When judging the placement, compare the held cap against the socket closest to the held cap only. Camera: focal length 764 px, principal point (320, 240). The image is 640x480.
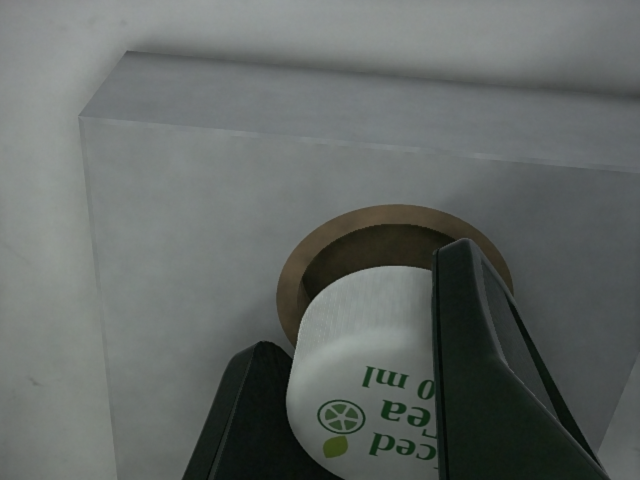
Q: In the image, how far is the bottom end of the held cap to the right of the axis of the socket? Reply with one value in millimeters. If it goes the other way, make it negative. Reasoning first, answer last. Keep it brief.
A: Leading end at (398, 348), socket at (393, 305)
Gap along the axis ≈ 10.4 mm
Pushed straight in, it lands at (396, 305)
Its miss has a component of 2.8 px right
Scale that way ≈ 6.18 px/mm
Offset = 2.8 / 6.18 = 0.5 mm
Final answer: 0.5
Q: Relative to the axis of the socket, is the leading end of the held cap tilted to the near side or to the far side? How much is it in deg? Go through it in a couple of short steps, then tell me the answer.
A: If it were straight, the held cap would be seen about 42° from end-on
It's seen about 41° from end-on
Its tail end leans 42 - 41 = 1° to the near side, so its leading end points to the far side
Final answer: Far side, 1 degree
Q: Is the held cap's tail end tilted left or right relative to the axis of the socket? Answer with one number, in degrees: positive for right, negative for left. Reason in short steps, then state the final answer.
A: Leading end at (398, 348)
10 mm back along its center line: (395, 395)
If it were straight, that would be at (401, 396)
The difference has a component of 5.4 px left
At about 7.16 px/mm, that's 5.4 / 7.16 = 0.8 mm
Its tail end leans asin(0.8 / 10) = 5° that way, so its leading end points right
Final answer: -5
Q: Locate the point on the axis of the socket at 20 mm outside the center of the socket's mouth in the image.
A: (398, 394)
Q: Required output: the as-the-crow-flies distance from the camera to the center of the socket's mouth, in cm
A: 12.5 cm
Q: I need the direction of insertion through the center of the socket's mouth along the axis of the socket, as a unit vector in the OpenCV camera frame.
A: [0.05, -0.55, 0.83]
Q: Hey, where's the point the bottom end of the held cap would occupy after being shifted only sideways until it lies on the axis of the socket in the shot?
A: (395, 348)
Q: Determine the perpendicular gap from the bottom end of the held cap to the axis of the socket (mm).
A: 0.5 mm
